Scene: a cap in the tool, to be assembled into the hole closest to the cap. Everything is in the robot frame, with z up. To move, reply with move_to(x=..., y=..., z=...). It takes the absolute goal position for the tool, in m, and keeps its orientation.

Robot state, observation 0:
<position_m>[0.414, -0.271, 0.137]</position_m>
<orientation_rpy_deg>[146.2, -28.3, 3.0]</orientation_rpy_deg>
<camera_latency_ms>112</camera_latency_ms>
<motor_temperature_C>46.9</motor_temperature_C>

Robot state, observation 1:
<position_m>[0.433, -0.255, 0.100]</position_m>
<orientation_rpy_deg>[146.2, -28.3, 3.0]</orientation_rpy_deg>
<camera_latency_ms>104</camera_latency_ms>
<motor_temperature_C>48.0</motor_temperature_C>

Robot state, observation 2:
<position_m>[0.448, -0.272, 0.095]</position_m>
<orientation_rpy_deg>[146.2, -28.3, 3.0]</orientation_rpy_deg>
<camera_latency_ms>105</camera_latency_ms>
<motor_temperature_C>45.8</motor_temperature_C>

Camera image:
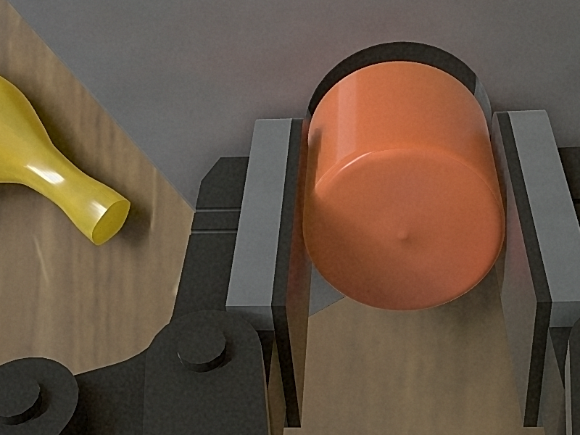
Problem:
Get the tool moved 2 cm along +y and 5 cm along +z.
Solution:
move_to(x=0.448, y=-0.252, z=0.145)
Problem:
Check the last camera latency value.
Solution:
105 ms
